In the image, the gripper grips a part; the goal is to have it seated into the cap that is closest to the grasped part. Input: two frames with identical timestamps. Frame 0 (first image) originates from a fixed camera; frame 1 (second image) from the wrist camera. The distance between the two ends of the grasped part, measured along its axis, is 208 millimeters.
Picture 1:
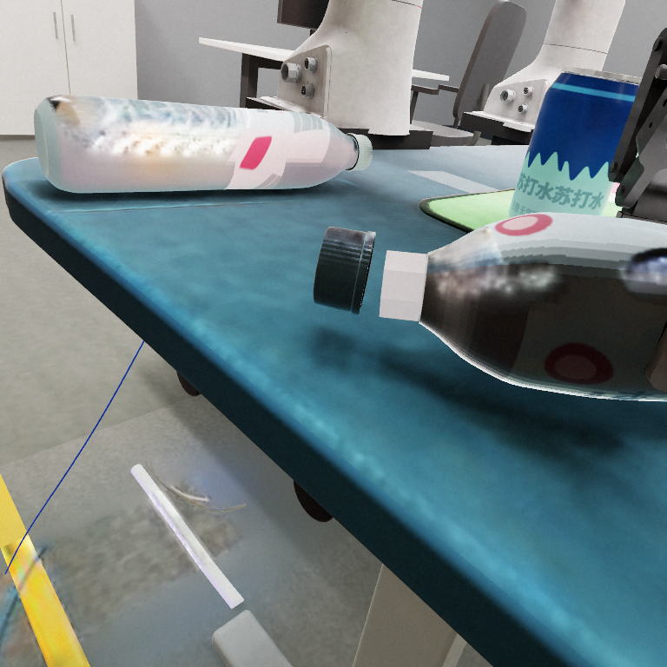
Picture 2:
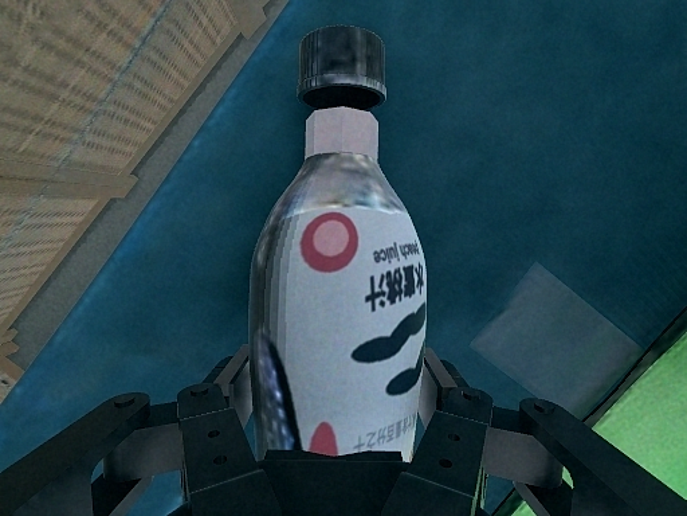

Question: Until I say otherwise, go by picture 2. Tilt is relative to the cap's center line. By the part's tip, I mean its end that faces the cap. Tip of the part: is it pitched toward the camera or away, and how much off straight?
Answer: Away, 5°
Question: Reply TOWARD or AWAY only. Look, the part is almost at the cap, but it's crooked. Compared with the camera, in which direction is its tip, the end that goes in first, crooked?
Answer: AWAY
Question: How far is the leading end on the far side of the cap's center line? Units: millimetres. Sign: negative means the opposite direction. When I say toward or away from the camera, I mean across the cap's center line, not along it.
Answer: +2.8
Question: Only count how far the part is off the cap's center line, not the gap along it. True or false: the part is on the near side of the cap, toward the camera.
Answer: False
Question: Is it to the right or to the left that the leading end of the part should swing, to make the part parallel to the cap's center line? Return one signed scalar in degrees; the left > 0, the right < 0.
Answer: +1
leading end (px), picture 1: (383, 283)
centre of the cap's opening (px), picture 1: (367, 274)
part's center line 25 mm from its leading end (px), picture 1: (446, 290)
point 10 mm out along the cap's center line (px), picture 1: (392, 279)
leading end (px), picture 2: (342, 121)
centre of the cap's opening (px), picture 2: (341, 99)
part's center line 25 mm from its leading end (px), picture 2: (340, 186)
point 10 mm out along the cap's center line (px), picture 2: (341, 127)
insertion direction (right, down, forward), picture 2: [0.01, -0.99, -0.12]
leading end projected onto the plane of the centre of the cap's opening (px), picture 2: (342, 102)
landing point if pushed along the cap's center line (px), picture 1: (366, 280)
